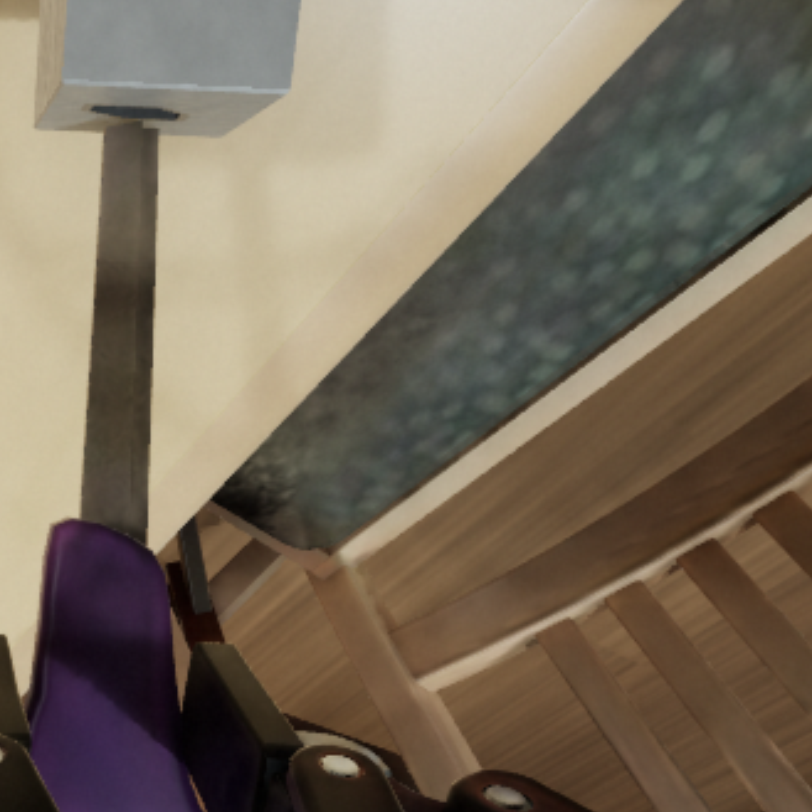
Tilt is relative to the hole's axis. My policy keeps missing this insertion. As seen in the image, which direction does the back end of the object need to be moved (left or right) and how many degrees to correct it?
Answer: Left, 3 degrees
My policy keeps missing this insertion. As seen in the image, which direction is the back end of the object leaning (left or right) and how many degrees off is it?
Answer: Right, 3 degrees
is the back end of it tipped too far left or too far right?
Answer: right
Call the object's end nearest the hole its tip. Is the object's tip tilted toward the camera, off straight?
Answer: No.
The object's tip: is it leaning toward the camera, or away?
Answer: away
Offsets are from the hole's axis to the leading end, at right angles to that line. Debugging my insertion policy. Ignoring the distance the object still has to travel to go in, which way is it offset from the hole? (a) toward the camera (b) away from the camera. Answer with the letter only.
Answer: b
